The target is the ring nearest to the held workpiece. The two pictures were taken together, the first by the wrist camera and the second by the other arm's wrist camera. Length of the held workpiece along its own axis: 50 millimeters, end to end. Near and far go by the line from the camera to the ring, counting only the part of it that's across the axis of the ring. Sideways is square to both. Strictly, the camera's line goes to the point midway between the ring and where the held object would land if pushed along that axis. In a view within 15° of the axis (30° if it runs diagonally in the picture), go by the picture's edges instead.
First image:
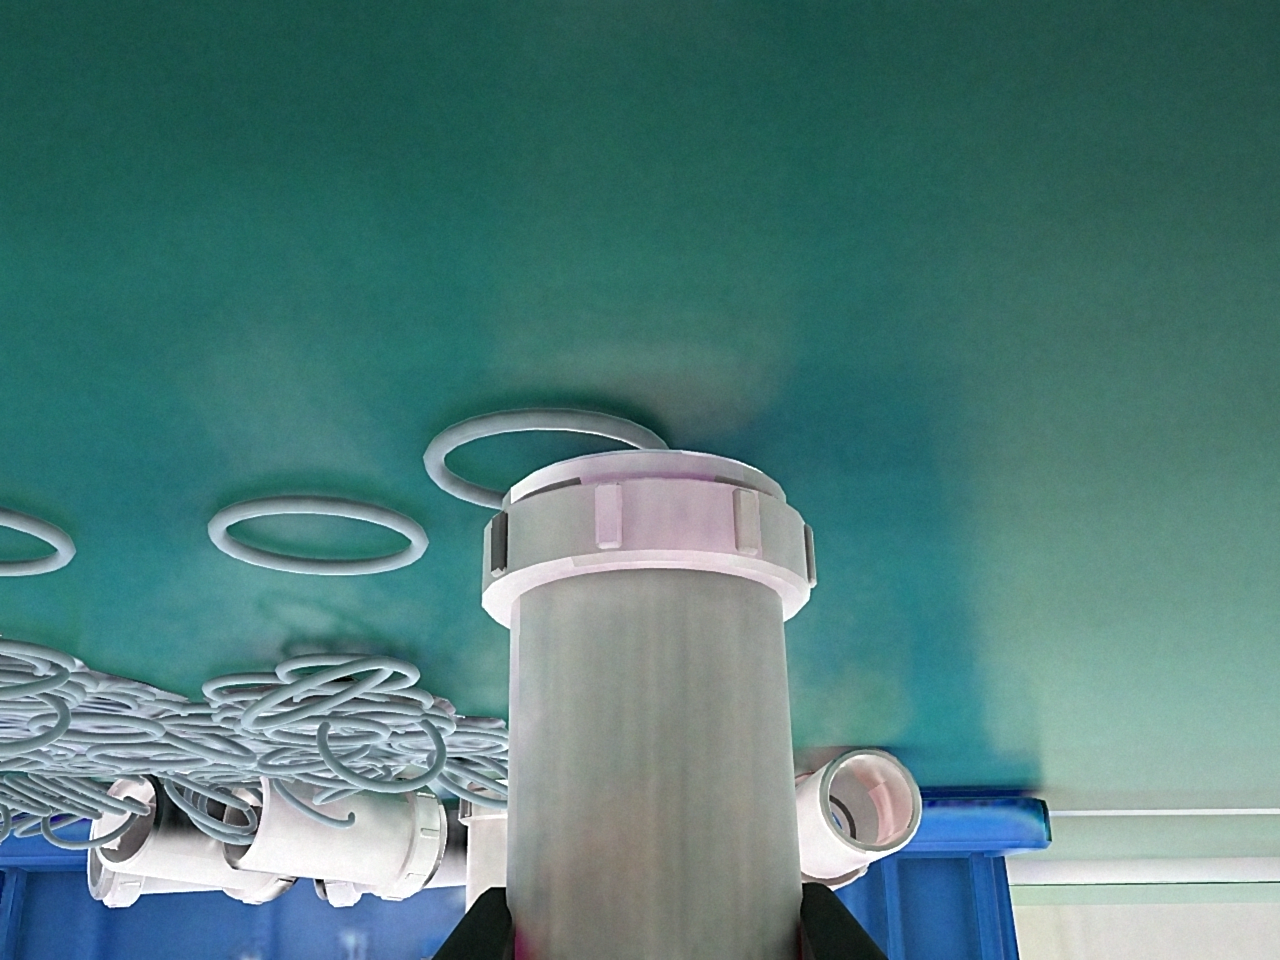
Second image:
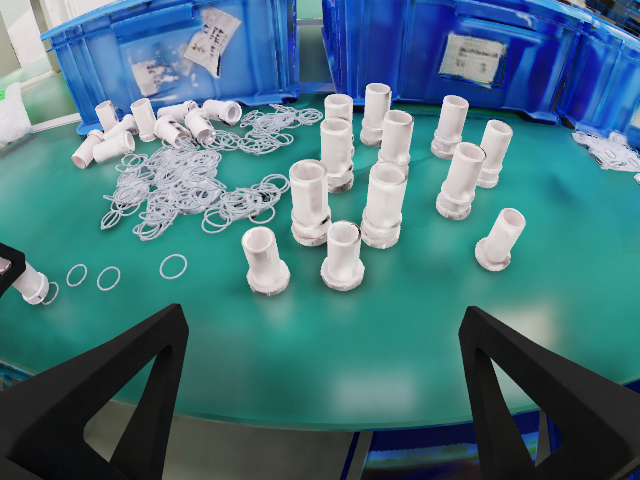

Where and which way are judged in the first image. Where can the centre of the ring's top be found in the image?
[549, 473]

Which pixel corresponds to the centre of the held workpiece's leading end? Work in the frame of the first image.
[643, 501]

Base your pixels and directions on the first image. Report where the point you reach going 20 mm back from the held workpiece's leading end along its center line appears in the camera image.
[649, 713]

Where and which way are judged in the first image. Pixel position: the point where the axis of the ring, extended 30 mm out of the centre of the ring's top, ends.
[544, 788]

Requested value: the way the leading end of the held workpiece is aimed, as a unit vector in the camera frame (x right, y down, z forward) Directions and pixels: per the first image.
[-0.02, -0.93, 0.37]

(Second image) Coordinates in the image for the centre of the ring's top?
[48, 292]

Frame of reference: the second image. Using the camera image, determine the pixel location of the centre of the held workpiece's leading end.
[39, 291]

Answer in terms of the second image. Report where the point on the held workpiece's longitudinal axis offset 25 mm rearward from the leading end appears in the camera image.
[22, 276]

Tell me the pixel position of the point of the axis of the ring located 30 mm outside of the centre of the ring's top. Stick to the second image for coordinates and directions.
[29, 273]

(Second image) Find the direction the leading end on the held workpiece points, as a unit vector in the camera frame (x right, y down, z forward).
[0.04, 0.62, 0.78]

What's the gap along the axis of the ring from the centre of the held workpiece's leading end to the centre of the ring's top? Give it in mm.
4 mm

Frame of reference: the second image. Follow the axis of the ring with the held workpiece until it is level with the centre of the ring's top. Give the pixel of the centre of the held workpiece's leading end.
[41, 294]

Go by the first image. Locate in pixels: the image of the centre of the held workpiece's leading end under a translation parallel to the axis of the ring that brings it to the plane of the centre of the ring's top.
[643, 462]

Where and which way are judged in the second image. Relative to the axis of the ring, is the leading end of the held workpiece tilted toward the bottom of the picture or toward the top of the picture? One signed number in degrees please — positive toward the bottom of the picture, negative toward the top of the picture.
-1

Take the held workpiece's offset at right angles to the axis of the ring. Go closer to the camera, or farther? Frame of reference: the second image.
Closer.

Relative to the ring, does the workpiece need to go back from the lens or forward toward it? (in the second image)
Forward toward the lens, 8 mm.

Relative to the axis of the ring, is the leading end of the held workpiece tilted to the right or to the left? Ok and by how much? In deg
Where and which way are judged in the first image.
1 degree left
